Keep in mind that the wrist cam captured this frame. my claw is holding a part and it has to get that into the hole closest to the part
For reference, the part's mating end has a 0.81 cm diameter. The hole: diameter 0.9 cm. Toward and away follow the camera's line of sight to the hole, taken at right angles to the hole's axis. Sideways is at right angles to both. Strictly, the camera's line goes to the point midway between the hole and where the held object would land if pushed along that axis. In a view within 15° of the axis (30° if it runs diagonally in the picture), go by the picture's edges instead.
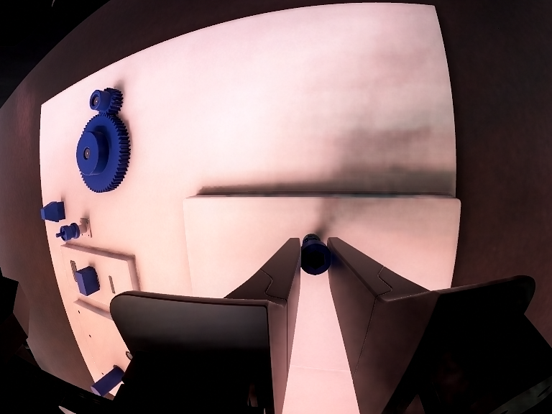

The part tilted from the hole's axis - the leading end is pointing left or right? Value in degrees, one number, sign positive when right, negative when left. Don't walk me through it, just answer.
-9
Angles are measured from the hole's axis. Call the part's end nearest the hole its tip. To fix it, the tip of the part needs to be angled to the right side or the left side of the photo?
It needs to be angled to the right side.
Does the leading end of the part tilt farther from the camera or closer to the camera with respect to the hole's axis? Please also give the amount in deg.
Farther, 10 degrees
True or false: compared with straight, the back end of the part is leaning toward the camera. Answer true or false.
true
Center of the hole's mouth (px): x=311, y=242
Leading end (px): x=310, y=244
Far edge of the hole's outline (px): x=307, y=250
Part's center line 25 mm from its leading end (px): x=314, y=257
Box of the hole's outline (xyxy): [303, 233, 320, 251]
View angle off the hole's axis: 18 degrees
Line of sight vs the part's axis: 12 degrees
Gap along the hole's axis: 0.0034 m
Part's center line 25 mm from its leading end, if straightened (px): x=300, y=262
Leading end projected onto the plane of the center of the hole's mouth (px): x=311, y=242
